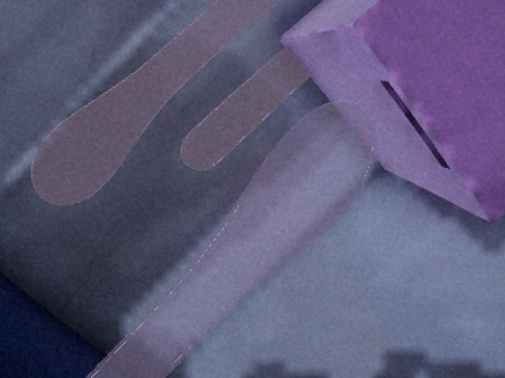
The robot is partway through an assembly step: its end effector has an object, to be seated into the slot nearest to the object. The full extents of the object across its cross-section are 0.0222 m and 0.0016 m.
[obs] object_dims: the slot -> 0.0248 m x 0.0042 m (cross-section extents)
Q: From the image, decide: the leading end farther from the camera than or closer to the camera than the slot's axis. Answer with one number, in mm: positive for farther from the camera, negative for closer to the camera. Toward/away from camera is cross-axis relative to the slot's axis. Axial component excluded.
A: +0.2

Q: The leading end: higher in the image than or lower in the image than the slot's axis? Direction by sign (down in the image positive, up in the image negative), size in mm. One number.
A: -7.9

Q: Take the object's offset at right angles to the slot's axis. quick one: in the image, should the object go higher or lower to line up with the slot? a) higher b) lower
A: b

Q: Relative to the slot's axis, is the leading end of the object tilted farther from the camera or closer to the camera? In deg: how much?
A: 18° farther

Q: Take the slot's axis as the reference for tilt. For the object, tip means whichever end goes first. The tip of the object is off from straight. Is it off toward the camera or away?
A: away

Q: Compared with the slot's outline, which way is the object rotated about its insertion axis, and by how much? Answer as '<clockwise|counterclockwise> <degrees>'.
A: clockwise 12

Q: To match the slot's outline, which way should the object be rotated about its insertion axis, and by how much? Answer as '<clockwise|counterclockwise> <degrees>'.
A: counterclockwise 12

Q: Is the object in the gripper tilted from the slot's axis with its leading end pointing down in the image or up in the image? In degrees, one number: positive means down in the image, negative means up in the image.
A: -5

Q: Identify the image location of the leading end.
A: (369, 118)

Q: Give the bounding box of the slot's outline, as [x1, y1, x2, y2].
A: [379, 80, 451, 170]

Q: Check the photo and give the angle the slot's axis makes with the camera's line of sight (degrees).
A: 73

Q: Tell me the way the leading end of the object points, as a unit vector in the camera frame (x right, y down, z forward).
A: [0.66, -0.70, 0.27]

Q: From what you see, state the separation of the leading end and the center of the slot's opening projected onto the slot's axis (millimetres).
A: 6.4

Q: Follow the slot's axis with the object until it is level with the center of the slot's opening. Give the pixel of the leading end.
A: (390, 98)

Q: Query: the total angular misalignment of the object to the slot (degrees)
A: 19
